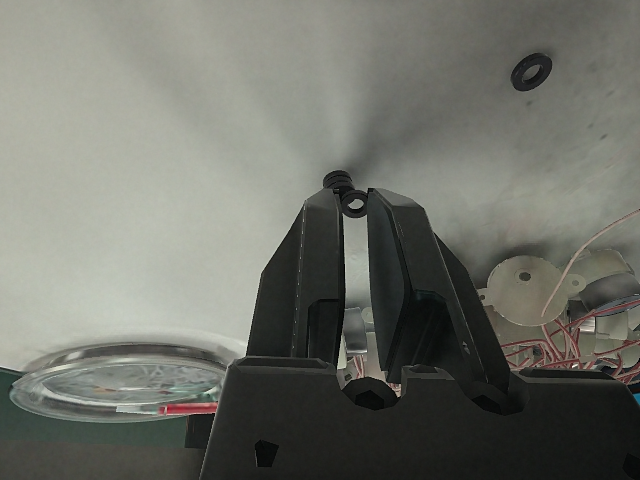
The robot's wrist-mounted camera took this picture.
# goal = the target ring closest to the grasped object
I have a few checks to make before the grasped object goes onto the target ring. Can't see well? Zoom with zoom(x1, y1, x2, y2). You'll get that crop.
zoom(290, 140, 390, 240)
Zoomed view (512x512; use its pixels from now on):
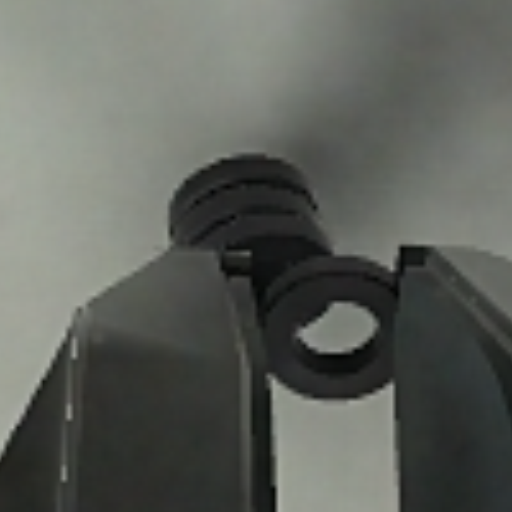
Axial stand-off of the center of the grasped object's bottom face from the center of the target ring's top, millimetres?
3 mm
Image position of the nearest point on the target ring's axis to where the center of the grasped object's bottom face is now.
(273, 329)
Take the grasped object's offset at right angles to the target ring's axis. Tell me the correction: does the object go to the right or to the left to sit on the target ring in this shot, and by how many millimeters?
To the left, 4 millimeters
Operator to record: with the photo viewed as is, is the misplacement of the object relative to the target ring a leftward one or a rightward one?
Rightward
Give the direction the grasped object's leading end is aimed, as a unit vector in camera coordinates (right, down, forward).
[0.03, -0.65, 0.76]
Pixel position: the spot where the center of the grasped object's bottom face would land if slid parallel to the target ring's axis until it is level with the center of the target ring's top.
(326, 282)
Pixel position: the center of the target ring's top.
(265, 292)
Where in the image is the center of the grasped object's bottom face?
(335, 319)
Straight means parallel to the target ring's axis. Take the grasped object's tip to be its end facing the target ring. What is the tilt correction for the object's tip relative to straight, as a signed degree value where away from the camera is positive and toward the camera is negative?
-15°
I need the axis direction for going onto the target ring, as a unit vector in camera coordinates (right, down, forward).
[-0.12, -0.80, 0.59]
